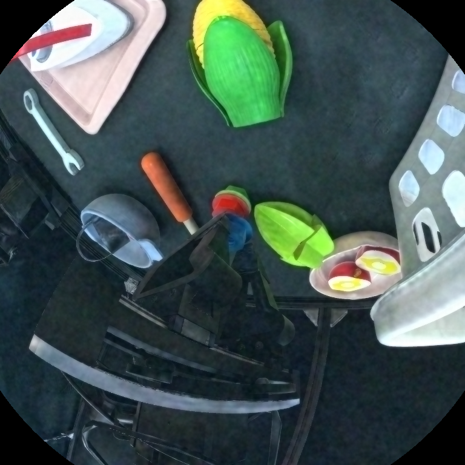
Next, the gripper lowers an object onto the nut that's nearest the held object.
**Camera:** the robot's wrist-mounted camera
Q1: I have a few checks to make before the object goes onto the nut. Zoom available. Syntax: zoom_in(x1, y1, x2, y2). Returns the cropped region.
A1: zoom_in(180, 180, 280, 280)
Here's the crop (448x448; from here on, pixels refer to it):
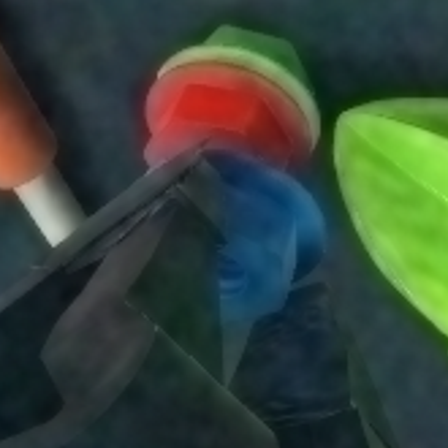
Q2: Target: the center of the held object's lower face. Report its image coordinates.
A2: [231, 218]
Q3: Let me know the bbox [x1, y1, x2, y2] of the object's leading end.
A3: [138, 145, 328, 282]
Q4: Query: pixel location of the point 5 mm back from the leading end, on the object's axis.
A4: [224, 239]
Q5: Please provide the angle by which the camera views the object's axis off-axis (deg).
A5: 49
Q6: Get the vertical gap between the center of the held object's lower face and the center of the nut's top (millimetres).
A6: 13
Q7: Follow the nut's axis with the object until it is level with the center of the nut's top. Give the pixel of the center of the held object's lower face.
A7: [251, 166]
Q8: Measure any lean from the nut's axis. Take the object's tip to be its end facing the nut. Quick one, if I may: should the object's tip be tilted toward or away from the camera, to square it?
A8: Toward
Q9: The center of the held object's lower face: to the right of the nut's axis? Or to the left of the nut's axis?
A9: Right
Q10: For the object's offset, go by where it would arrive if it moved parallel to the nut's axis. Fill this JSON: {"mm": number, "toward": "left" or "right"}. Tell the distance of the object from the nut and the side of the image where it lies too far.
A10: {"mm": 7, "toward": "right"}
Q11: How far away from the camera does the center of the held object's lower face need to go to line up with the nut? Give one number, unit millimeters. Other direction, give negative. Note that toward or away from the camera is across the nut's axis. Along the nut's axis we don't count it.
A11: +6
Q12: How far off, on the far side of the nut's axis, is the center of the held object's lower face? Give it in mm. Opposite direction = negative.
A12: -6
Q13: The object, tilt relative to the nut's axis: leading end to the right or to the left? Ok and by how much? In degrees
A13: 1° left
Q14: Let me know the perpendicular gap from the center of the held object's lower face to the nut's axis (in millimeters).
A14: 9
